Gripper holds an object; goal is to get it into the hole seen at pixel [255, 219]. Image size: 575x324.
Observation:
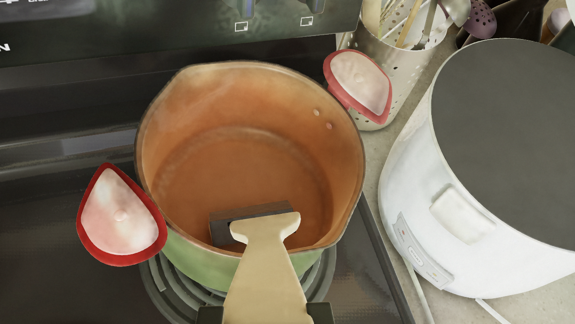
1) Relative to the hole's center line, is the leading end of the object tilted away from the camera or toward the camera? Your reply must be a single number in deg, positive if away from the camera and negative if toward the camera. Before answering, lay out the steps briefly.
If it were straight, the object would be seen about 17° from end-on
It's seen about 7° from end-on
Its back end leans 17 - 7 = 10° toward the camera, so its leading end points away from the camera
=> 10
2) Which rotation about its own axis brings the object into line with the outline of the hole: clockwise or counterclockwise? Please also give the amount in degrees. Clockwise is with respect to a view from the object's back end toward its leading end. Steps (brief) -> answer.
Across its leading end, its midline runs from (237, 221) to (293, 213)
Matched to the hole, that would run from (237, 221) to (293, 213)
So it's rolled about 0°
=> 0°
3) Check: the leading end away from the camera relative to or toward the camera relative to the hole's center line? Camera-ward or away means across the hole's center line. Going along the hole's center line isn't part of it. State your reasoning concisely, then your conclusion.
Leading end at (265, 217), hole at (255, 219)
Gap along the axis ≈ 85.2 mm
Pushed straight in, it lands at (256, 194)
Its miss has a component of 23.6 px toward the camera
Scale that way ≈ 0.96 px/mm
Offset = 23.6 / 0.96 = 24.6 mm
=> toward
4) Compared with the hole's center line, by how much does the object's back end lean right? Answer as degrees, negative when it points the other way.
-3
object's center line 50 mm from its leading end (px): (265, 225)
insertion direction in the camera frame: [-0.15, -0.16, 0.98]
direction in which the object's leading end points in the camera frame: [-0.04, -0.01, 1.00]
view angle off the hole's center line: 17°
